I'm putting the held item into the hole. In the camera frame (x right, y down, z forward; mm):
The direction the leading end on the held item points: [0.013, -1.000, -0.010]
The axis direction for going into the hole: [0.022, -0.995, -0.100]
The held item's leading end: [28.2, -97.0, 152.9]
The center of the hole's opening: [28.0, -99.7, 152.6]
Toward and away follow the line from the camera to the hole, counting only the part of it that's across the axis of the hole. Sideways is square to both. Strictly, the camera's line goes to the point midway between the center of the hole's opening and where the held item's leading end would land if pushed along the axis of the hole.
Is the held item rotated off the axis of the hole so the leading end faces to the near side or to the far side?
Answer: Far side
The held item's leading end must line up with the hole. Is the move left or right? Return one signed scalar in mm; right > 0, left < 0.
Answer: 0
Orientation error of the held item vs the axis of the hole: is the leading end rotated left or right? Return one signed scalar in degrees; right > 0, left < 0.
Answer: -1
